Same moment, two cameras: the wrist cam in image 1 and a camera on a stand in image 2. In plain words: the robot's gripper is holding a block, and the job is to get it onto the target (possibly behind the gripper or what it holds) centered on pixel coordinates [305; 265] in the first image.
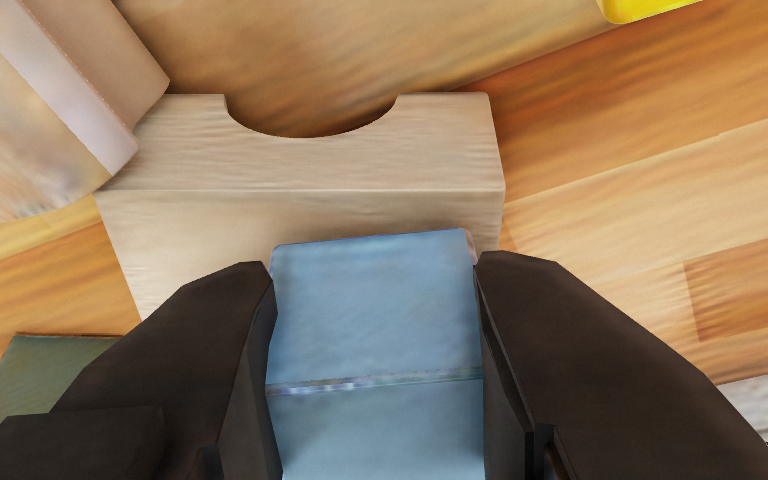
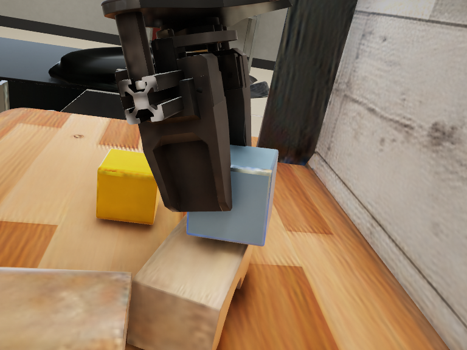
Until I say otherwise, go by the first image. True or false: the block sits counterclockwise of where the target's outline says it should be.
True.

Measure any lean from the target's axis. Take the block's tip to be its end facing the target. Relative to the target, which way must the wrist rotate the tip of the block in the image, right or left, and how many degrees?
Right, 2 degrees

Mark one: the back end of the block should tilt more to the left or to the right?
left

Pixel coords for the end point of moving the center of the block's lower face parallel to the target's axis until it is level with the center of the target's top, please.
(380, 290)

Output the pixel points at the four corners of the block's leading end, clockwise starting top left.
(271, 242), (469, 223), (473, 365), (303, 380)

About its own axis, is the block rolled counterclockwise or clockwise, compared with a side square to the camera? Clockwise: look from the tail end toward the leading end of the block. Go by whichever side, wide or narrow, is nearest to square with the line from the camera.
counterclockwise

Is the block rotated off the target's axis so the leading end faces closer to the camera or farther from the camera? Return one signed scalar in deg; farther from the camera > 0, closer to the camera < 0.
+7

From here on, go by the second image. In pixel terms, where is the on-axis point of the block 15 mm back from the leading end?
(234, 190)

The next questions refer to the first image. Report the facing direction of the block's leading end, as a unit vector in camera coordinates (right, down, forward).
[-0.03, -0.57, 0.82]

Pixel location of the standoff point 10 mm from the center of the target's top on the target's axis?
(298, 311)

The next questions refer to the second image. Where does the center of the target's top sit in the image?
(206, 243)

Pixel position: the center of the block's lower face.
(231, 224)

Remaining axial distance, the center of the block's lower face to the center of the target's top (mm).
4 mm

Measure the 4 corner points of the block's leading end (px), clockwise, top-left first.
(205, 205), (271, 214), (264, 248), (185, 236)

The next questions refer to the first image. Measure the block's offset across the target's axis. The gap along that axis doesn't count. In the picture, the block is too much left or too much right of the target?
Too much right

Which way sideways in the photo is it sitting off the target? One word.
right

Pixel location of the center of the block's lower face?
(379, 308)

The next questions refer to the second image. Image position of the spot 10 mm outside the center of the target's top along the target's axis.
(210, 221)

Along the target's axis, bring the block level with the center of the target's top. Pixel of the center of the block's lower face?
(229, 232)

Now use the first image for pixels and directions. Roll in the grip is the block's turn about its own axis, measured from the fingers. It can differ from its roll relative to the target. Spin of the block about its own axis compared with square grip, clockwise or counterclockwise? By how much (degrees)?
1 degree counterclockwise

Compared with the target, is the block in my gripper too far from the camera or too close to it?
It's too far from the camera.

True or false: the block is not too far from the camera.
False
